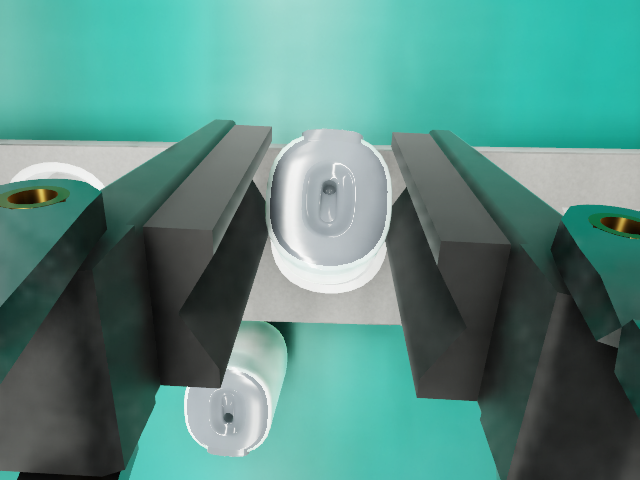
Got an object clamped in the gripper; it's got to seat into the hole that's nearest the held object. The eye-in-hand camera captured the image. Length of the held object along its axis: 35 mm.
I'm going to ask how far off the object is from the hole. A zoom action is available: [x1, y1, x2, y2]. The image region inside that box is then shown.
[160, 120, 420, 380]
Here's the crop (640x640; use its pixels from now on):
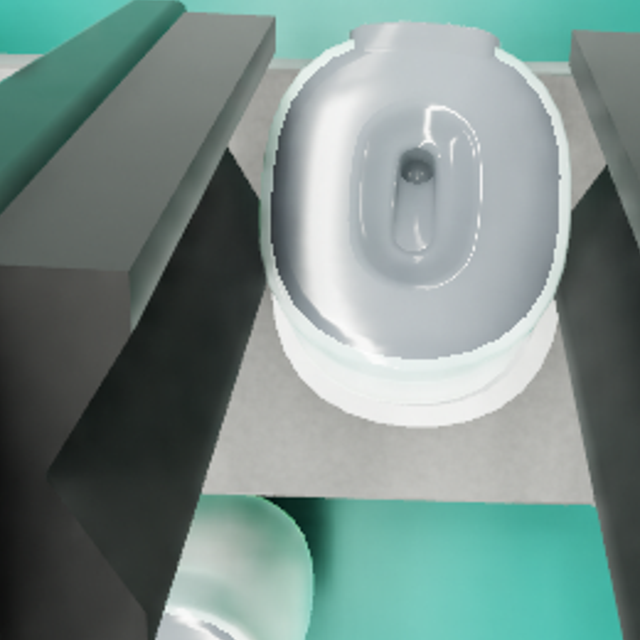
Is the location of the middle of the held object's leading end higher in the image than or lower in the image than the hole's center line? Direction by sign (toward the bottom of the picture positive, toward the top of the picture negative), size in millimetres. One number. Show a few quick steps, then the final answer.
Leading end at (411, 268), hole at (416, 275)
Gap along the axis ≈ 5.7 mm
Pushed straight in, it lands at (413, 257)
Its miss has a component of 18.0 px toward the top of the picture
Scale that way ≈ 8.54 px/mm
Offset = 18.0 / 8.54 = 2.1 mm
Answer: -2.1
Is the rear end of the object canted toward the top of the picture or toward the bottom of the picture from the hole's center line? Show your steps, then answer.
Leading end at (411, 268)
30 mm back along its center line: (414, 208)
If it were straight, that would be at (399, 339)
The difference has a component of 126.1 px toward the top of the picture
At about 11.32 px/mm, that's 126.1 / 11.32 = 11.1 mm
Its rear end leans asin(11.1 / 30) = 22° that way, so its leading end points toward the bottom of the picture
Answer: Up
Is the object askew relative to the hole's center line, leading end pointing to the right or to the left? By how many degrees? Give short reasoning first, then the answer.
Leading end at (411, 268)
30 mm back along its center line: (414, 208)
If it were straight, that would be at (399, 339)
The difference has a component of 14.5 px to the right
At about 11.58 px/mm, that's 14.5 / 11.58 = 1.3 mm
Its rear end leans asin(1.3 / 30) = 2° that way, so its leading end points to the left
Answer: 2° left
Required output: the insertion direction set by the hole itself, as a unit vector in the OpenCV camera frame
[0.05, -0.23, 0.97]
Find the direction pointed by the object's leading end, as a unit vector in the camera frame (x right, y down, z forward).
[0.00, 0.15, 0.99]
